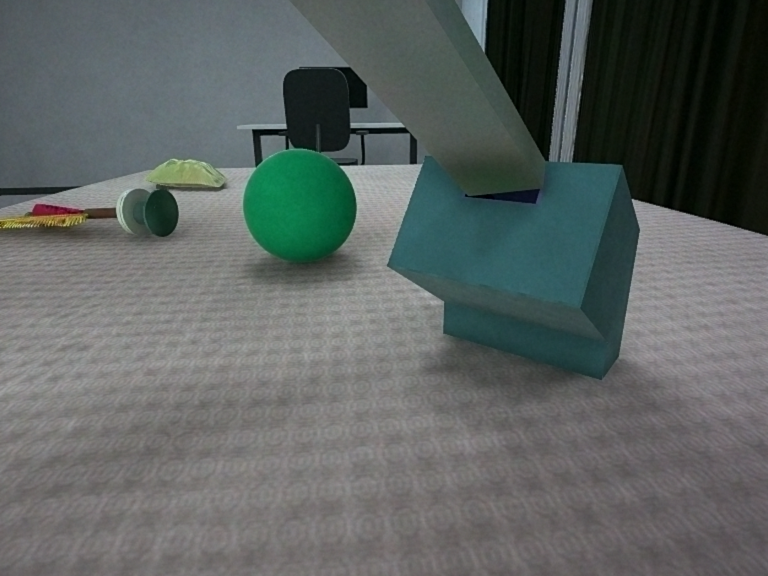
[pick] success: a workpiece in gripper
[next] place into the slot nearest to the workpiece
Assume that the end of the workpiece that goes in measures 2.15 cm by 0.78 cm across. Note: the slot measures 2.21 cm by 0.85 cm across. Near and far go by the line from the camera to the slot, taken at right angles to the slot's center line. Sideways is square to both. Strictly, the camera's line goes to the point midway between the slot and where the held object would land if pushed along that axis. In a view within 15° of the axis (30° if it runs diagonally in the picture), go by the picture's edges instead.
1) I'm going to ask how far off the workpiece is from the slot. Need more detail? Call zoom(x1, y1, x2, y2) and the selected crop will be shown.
zoom(370, 10, 620, 260)
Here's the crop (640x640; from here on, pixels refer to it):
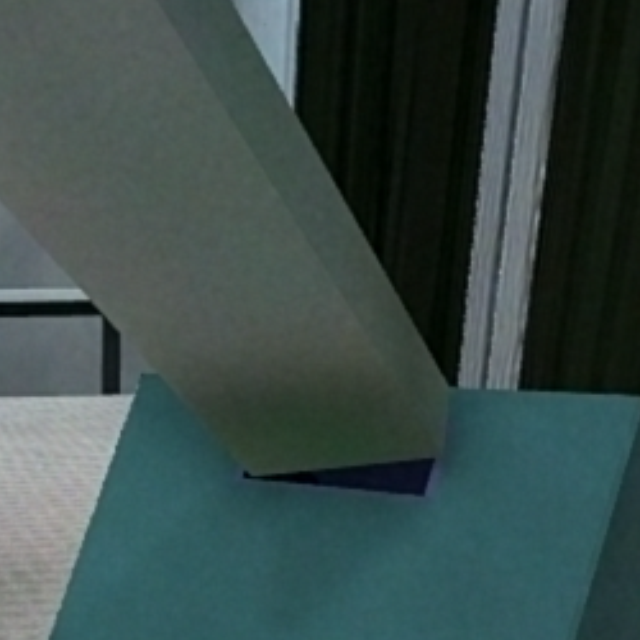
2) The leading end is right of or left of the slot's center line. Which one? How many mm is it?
Right, 1.8 mm
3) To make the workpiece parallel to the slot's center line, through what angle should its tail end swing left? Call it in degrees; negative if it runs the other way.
-1
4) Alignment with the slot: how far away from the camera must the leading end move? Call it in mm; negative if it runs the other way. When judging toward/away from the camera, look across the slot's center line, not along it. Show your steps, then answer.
Leading end at (347, 434), slot at (339, 452)
Gap along the axis ≈ 4.5 mm
Pushed straight in, it lands at (360, 453)
Its miss has a component of 12.7 px closer to the camera
Scale that way ≈ 7.39 px/mm
Offset = 12.7 / 7.39 = 1.7 mm
Answer: 1.7
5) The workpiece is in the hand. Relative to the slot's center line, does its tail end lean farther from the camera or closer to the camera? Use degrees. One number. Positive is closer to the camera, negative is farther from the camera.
0
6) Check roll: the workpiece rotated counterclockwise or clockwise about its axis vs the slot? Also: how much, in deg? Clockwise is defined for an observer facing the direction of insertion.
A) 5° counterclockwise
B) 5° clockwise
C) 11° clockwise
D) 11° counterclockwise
D
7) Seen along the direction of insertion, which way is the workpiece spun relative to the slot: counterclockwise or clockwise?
It's spun counterclockwise.
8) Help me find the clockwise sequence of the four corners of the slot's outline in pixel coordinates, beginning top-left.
(263, 412), (446, 424), (423, 496), (241, 478)
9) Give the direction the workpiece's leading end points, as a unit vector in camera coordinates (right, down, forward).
[0.53, 0.28, 0.80]
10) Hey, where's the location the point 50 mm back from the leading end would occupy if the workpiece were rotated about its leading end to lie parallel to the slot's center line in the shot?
(135, 132)
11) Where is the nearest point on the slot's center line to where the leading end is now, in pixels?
(326, 434)
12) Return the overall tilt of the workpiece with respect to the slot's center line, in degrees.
1°
